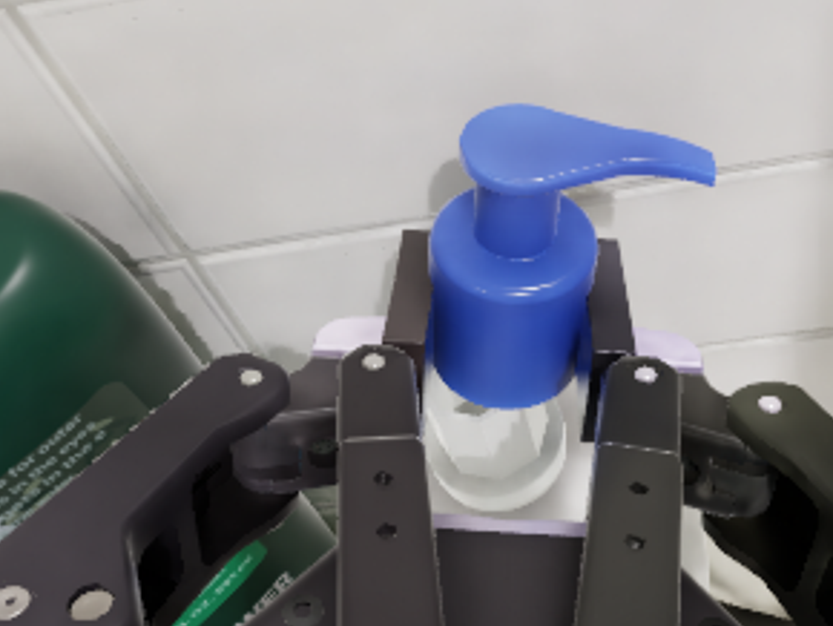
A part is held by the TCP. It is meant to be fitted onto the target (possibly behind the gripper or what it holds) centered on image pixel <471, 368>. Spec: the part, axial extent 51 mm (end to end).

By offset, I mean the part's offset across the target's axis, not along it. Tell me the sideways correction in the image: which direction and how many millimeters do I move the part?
Left, 8 mm
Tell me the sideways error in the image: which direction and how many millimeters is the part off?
Right, 8 mm
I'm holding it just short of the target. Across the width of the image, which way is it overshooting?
To the right.
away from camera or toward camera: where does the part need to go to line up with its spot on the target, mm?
away from camera, 2 mm
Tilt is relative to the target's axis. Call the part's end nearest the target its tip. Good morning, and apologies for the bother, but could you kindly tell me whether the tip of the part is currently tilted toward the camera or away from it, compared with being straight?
Toward
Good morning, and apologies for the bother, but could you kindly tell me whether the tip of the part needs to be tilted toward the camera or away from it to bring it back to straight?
Away
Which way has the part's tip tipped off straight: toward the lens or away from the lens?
Toward the lens, by 6°.
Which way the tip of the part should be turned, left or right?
It should be turned to the right.
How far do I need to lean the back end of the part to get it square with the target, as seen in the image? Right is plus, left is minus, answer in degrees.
-13°
